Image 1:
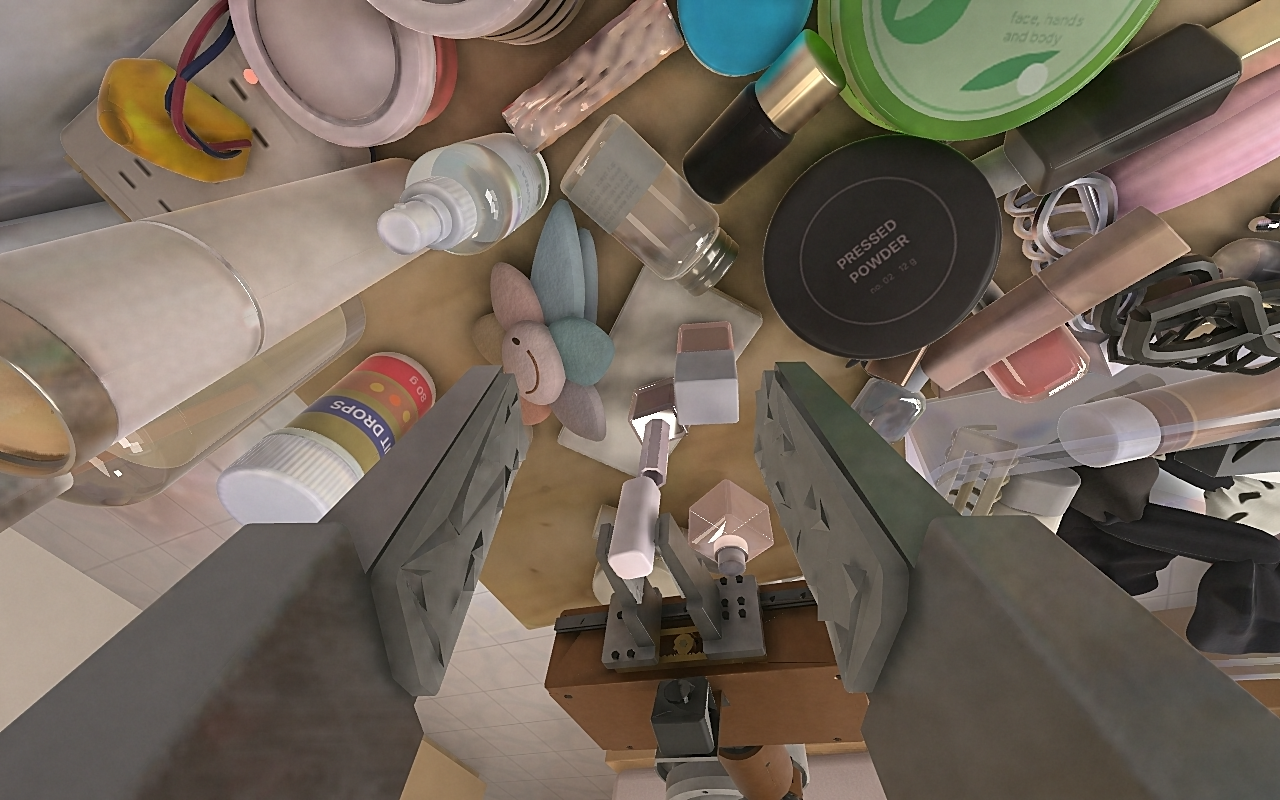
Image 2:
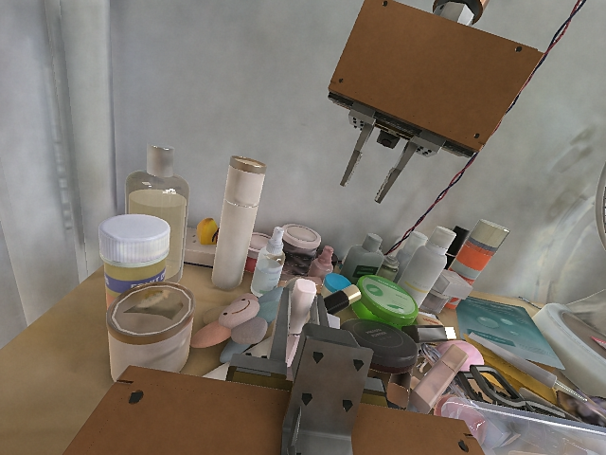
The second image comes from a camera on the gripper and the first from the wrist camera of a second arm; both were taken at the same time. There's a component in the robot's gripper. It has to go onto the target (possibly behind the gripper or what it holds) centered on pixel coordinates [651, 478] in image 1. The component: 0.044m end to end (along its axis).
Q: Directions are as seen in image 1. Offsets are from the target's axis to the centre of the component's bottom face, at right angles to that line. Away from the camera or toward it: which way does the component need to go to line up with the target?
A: toward

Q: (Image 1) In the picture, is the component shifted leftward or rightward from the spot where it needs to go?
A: It's shifted leftward.

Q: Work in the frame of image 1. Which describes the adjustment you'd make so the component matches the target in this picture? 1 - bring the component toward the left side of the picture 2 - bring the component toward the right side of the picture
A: 2
